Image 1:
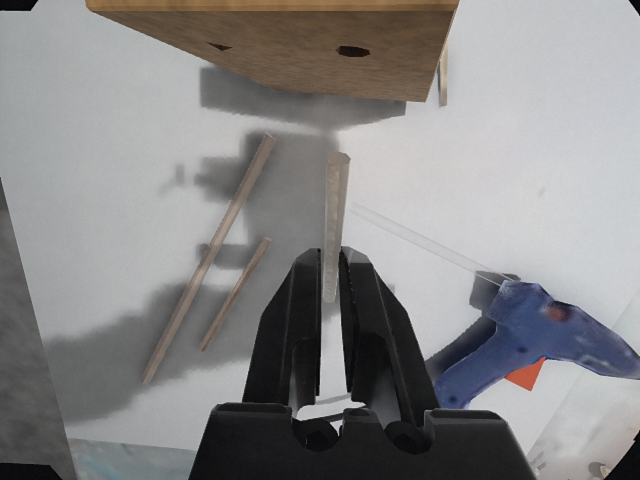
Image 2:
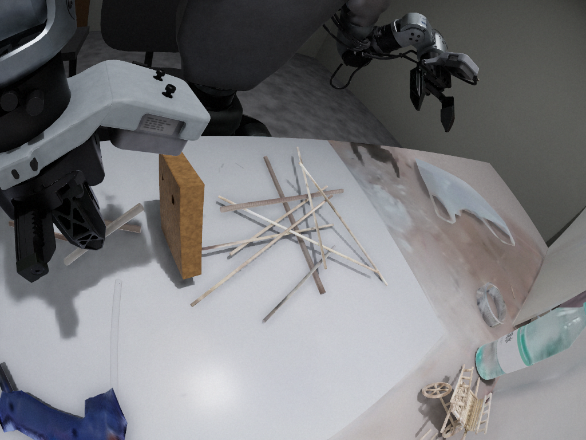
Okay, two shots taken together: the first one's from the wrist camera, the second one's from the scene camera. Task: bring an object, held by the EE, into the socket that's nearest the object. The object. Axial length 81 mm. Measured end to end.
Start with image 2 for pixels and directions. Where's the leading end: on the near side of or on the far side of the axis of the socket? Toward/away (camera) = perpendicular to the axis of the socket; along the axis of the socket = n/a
Far side

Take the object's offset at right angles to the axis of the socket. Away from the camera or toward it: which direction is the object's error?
Away from the camera.

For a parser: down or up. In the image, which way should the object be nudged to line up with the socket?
up

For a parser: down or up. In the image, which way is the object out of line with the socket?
down

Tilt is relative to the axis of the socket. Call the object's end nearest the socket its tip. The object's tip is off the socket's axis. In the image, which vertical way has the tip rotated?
Up

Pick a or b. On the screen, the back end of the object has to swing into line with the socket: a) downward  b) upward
b

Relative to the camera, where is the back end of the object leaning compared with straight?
Away from the camera
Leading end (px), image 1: x=338, y=158
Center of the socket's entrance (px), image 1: x=352, y=52
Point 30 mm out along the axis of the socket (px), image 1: x=334, y=181
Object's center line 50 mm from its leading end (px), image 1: x=330, y=263
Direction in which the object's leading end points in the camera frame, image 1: [0.01, -0.64, -0.77]
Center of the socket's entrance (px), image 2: x=172, y=199
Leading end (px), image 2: x=141, y=206
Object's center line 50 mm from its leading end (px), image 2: x=91, y=242
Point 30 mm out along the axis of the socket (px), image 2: x=133, y=206
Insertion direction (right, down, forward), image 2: [0.79, -0.18, 0.59]
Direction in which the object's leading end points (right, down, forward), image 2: [0.83, -0.51, 0.21]
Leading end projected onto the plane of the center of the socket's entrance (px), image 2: x=172, y=201
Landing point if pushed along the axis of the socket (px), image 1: x=352, y=54
